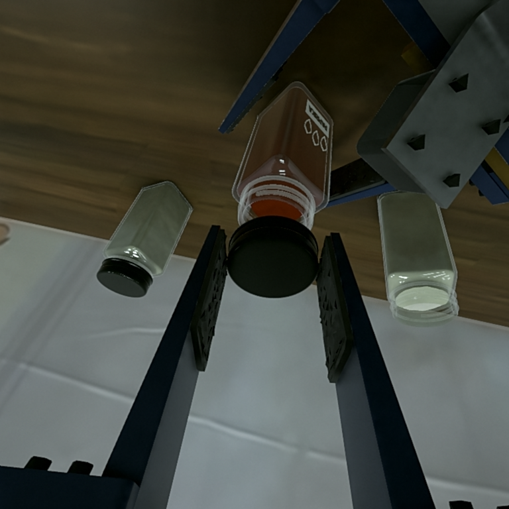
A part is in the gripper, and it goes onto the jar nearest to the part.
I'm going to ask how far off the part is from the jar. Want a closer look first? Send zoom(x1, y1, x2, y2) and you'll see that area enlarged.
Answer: zoom(200, 160, 350, 310)
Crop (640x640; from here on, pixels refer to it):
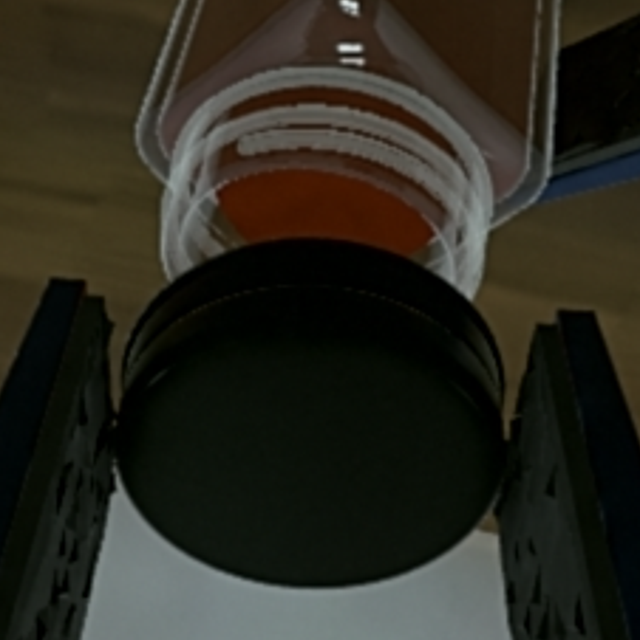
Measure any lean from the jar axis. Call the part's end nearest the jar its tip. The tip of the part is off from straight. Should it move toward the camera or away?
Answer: toward
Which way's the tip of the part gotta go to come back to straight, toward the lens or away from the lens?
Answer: Toward
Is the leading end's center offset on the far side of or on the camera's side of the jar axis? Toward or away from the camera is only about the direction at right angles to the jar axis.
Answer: far side
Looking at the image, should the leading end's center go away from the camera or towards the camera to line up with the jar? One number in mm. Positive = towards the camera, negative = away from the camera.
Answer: +2.3
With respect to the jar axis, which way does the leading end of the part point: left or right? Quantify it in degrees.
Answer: left, 5 degrees
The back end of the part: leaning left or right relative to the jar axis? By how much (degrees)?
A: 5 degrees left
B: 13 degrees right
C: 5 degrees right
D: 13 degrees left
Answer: C
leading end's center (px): (310,389)
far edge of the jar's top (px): (294,371)
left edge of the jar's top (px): (158,247)
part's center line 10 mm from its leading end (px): (307,455)
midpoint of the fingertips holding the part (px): (311,404)
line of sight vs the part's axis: 43 degrees
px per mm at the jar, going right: 8.8
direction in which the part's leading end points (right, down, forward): [0.08, -0.68, 0.72]
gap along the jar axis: 14.3 mm
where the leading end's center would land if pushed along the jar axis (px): (329,293)
